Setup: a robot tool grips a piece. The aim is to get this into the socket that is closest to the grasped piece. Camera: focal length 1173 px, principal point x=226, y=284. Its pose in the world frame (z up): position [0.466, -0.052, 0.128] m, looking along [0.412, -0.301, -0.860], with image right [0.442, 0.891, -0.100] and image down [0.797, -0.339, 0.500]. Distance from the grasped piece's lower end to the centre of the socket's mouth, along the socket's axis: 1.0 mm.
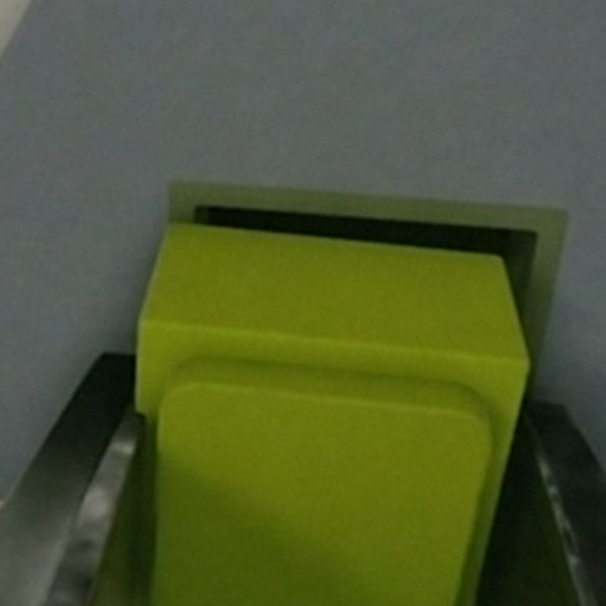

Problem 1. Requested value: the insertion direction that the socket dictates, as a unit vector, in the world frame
[0.00, 0.00, -1.00]

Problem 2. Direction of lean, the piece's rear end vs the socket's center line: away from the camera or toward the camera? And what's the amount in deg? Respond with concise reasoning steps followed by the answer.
Leading end at x=316, y=377
20 mm back along its center line: x=312, y=503
If it were straight, that would be at x=309, y=508
The difference has a component of 5.4 px toward the camera
At about 8.91 px/mm, that's 5.4 / 8.91 = 0.6 mm
Its rear end leans asin(0.6 / 20) = 2° that way, so its leading end points away from the camera
Final answer: Toward, 2°

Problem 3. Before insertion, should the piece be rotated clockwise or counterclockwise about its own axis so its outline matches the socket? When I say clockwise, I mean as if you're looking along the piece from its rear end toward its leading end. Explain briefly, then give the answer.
Across its leading end, its midline runs from x=161, y=360 to x=474, y=394
Matched to the socket, that would run from x=161, y=365 to x=475, y=389
So it's rolled about 2° clockwise
Final answer: Counterclockwise

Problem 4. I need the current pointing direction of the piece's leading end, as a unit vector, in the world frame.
[0.02, -0.03, -1.00]

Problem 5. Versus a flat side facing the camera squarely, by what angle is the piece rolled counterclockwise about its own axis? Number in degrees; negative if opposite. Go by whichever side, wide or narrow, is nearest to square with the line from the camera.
-4

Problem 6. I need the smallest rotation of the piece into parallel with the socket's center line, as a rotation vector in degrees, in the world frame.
[1, 1, 0]

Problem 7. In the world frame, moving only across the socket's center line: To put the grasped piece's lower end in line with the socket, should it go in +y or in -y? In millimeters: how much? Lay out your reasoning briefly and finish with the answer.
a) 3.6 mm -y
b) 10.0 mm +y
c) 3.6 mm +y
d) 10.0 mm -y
Move right ≈ 3.2 mm, along [0.43, 0.90, 0.00]
Move away from the camera ≈ -1.6 mm, along [0.90, -0.43, 0.00]
y: 3.2 × 0.9 + -1.6 × -0.43 = 3.6 mm
Final answer: c

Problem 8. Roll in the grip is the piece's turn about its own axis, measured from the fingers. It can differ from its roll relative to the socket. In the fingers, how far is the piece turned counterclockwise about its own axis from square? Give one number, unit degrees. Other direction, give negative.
-1

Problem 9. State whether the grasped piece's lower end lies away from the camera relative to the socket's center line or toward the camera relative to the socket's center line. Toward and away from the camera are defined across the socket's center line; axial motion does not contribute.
Away

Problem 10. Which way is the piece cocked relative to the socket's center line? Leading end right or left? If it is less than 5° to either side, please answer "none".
none

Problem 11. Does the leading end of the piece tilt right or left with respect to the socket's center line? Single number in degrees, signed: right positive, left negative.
-1

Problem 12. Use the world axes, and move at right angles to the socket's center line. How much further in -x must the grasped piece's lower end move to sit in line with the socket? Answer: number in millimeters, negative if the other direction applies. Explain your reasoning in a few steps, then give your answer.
Move right ≈ 3.2 mm, along [0.43, 0.90, 0.00]
Move away from the camera ≈ -1.6 mm, along [0.90, -0.43, 0.00]
x: 3.2 × 0.43 + -1.6 × 0.9 = -0.1 mm
Final answer: 0.1
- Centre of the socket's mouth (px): x=349, y=360
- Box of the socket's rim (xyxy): [187, 204, 539, 499]
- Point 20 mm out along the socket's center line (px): x=347, y=489
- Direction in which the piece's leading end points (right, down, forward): [0.09, -0.47, 0.88]
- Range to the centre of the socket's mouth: 12.0 cm
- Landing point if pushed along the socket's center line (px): x=317, y=371
